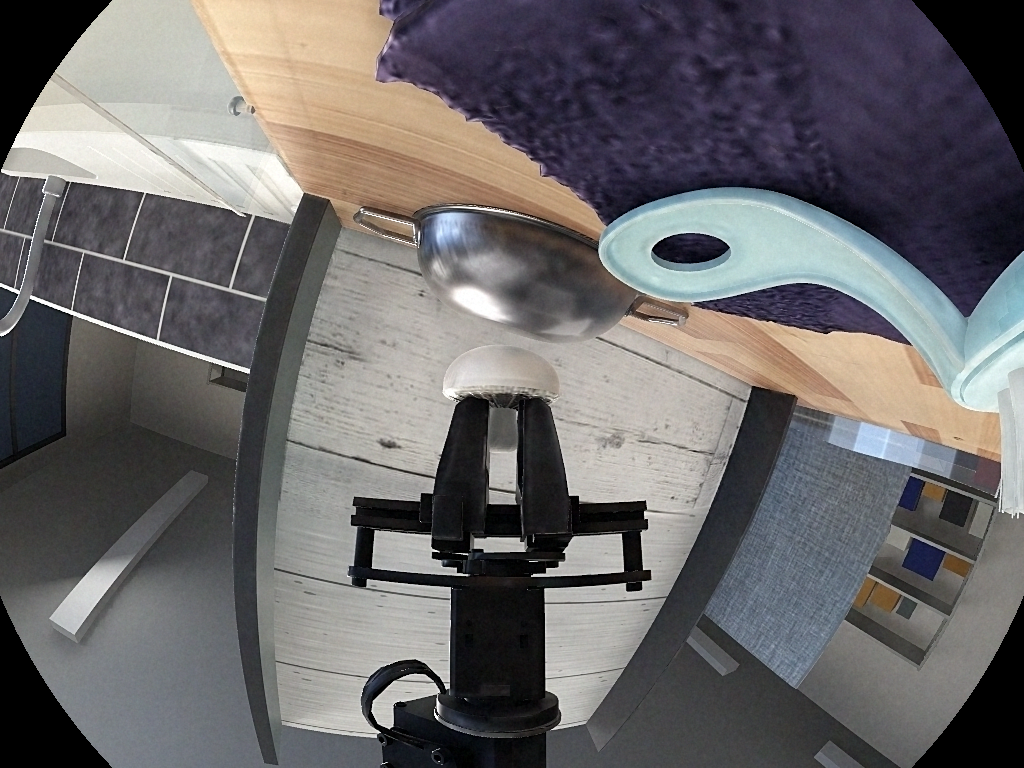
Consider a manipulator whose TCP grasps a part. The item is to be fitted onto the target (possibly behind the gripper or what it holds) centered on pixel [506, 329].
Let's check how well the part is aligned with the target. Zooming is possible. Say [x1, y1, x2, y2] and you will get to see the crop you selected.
[430, 310, 630, 510]
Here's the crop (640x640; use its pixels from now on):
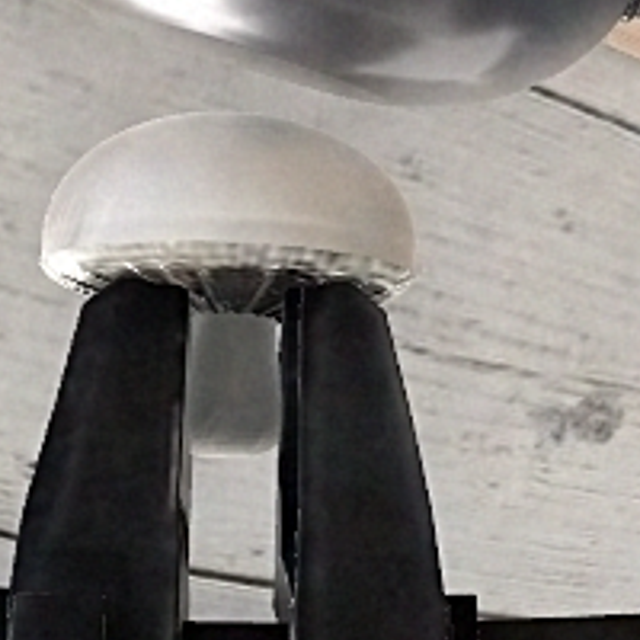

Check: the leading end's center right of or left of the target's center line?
right

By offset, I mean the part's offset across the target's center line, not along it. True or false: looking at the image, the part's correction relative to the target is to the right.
False

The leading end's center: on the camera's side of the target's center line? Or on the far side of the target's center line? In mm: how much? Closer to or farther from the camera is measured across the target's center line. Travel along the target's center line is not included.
Hard to tell from this view: somewhere between 12 mm to the camera's side and 14 mm to the far side. A closer look or another angle would help.

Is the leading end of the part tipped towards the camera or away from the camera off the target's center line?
away

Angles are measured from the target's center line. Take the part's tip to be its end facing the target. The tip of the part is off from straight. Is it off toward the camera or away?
away

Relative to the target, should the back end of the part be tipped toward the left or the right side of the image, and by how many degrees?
Toward the left side, 13 degrees
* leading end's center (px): (238, 130)
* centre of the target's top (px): (243, 62)
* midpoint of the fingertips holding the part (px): (228, 319)
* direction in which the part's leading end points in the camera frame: [0.05, -0.98, 0.19]
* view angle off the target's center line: 86 deg
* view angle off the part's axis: 74 deg
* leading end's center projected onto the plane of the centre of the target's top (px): (257, 66)
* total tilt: 20 deg
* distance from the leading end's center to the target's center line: 2 mm
